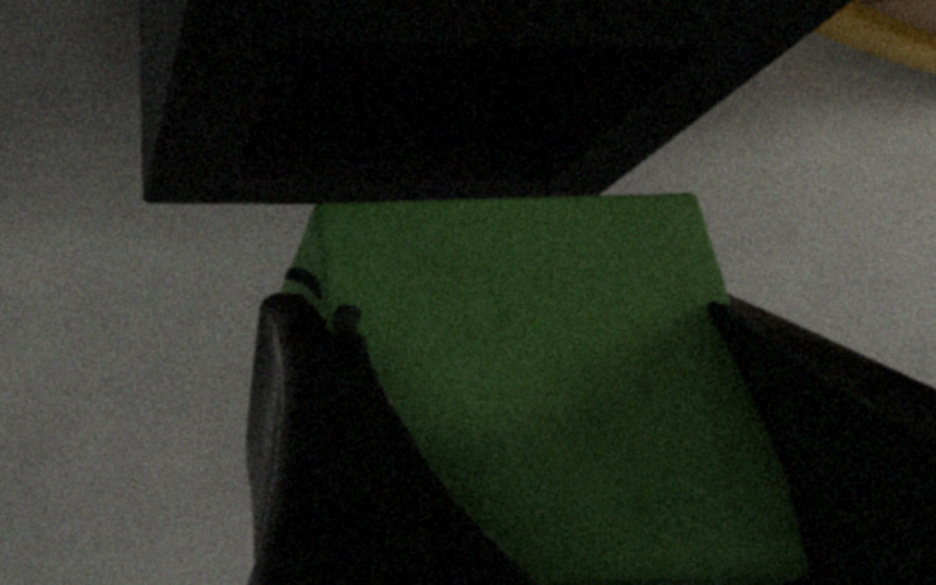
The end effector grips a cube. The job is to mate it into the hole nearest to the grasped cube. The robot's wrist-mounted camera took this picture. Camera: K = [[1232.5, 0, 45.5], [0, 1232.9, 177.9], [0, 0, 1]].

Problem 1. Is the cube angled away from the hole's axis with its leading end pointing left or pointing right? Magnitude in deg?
6 deg left
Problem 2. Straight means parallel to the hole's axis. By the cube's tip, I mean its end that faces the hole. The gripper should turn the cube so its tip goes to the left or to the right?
So the tip goes to the right.
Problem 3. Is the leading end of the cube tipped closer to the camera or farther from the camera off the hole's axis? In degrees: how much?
9 deg farther
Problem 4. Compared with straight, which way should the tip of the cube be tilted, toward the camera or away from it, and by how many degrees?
Toward the camera, 9°
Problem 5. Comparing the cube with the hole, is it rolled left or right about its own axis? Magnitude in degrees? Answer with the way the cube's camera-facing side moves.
1 deg right
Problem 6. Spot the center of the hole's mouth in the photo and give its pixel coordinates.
(438, 121)
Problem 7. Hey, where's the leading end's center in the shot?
(451, 273)
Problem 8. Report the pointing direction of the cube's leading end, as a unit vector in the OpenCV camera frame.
[-0.04, -0.87, 0.49]
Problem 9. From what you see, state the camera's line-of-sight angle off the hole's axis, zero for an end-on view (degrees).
69
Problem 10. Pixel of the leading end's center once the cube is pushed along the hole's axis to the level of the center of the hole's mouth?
(435, 123)
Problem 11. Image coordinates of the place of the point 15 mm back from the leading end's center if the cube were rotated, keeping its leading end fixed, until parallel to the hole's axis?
(468, 423)
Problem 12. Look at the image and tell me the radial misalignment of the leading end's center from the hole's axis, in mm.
1
